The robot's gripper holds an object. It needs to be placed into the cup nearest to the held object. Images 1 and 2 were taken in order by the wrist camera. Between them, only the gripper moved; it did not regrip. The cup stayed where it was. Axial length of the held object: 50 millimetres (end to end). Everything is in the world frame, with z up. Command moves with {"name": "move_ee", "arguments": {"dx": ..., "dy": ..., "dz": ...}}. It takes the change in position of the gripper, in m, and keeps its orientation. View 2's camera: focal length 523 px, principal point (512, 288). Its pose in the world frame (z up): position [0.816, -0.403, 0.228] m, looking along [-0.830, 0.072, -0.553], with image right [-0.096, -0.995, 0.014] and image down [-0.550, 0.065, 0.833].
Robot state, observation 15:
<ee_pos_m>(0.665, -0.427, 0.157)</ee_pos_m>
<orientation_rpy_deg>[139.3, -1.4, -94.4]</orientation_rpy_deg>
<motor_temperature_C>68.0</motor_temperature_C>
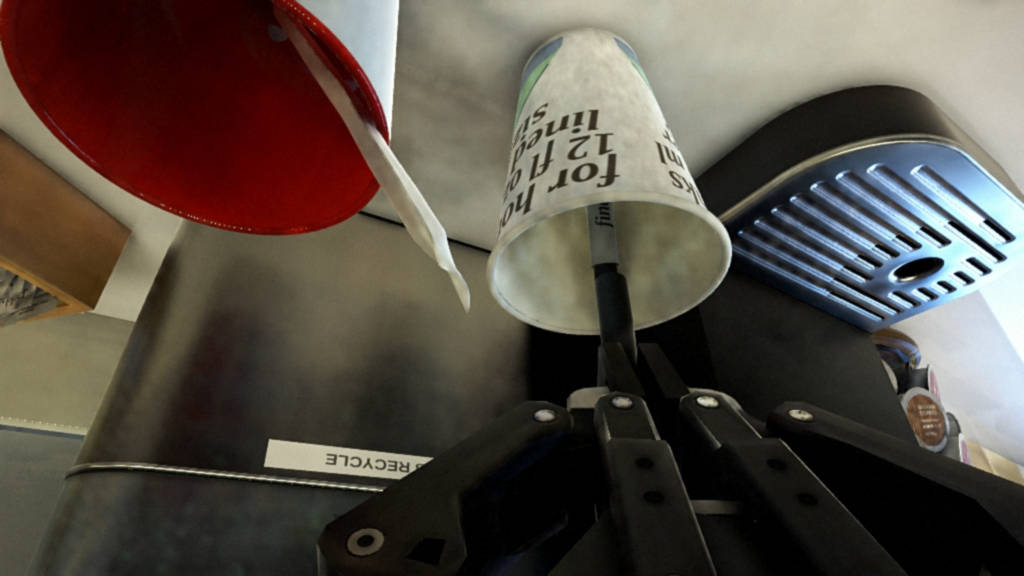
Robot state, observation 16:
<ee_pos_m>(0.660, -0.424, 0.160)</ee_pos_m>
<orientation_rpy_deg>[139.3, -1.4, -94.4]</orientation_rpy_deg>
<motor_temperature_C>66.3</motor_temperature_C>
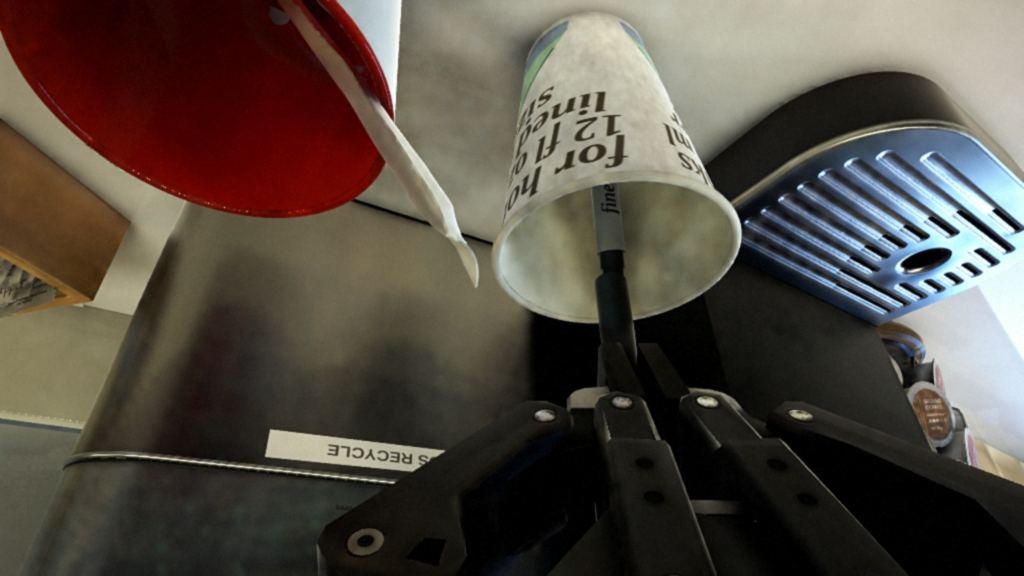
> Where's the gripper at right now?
(0.660, -0.424, 0.160)
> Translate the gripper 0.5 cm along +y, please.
{"name": "move_ee", "arguments": {"dx": 0.000, "dy": 0.005, "dz": 0.000}}
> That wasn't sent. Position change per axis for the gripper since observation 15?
(-0.005, 0.003, 0.003)
